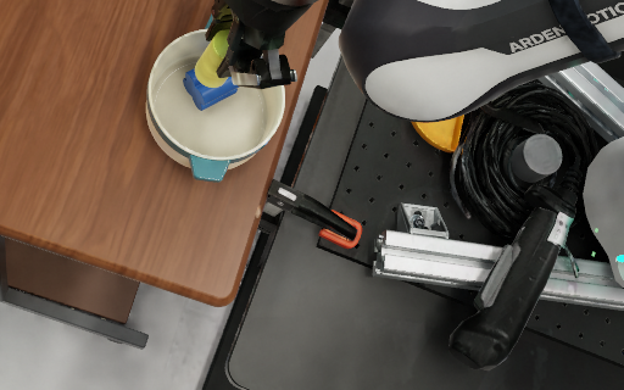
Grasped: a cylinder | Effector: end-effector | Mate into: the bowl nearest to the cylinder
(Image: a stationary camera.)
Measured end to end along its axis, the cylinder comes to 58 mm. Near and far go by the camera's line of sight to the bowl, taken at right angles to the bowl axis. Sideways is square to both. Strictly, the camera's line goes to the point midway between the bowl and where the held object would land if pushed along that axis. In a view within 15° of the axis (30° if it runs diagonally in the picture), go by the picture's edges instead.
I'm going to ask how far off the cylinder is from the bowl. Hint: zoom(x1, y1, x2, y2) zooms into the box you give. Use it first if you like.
zoom(80, 0, 380, 300)
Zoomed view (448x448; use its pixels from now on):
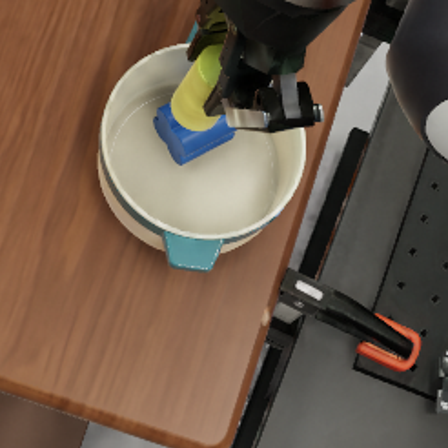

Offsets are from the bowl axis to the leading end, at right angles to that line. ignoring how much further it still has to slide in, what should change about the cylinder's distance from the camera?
make it closer

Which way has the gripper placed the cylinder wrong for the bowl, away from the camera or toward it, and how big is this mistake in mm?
Away from the camera, 8 mm.

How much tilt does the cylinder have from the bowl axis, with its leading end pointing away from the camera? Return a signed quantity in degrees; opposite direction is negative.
-7

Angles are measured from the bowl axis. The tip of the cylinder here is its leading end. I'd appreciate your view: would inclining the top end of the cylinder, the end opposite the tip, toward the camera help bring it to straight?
Yes

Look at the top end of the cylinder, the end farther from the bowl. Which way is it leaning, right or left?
Right
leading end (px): (194, 108)
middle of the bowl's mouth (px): (205, 139)
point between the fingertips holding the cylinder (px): (212, 81)
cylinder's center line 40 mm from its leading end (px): (214, 80)
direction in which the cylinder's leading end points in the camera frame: [-0.37, 0.30, 0.88]

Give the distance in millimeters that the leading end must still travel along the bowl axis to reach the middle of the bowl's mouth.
Unclear at this size: roughly 0 to 97 mm. A closer look would settle it.
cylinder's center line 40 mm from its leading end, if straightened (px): (205, 84)
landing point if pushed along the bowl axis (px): (190, 118)
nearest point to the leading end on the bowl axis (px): (210, 129)
